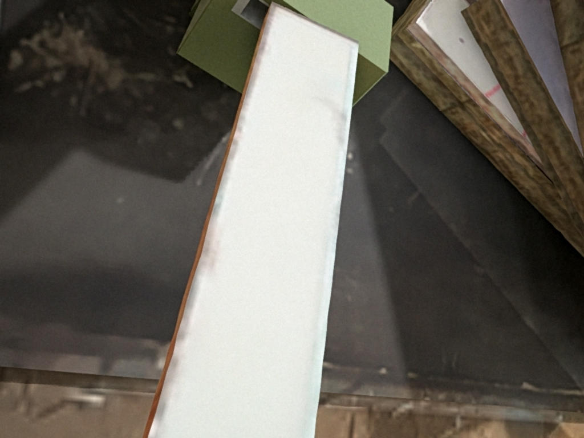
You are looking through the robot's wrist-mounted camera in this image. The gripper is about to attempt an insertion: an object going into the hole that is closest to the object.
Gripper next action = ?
Roll the object 11° clockwise, as seen from its tail end. Shift the object 6.6 mm left and 3.7 mm farther from the camera. Then guide it straight in.
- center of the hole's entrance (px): x=287, y=33
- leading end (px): x=312, y=29
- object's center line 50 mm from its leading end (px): x=288, y=147
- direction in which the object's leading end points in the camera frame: [0.13, -0.75, 0.64]
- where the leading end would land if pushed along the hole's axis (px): x=312, y=28
